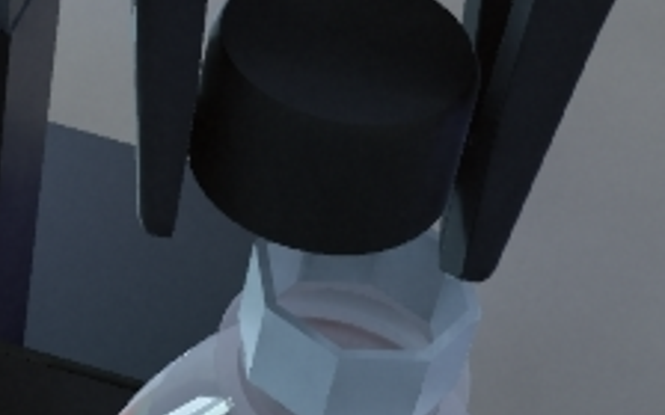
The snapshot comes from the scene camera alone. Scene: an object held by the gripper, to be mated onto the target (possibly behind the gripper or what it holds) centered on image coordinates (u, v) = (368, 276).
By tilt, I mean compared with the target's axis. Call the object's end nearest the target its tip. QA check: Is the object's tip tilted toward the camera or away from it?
The tip is tilted 4° toward the camera.
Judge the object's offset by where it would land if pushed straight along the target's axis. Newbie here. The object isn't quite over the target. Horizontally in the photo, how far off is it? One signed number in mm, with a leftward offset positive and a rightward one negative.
+9 mm
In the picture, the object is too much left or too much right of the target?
Too much left
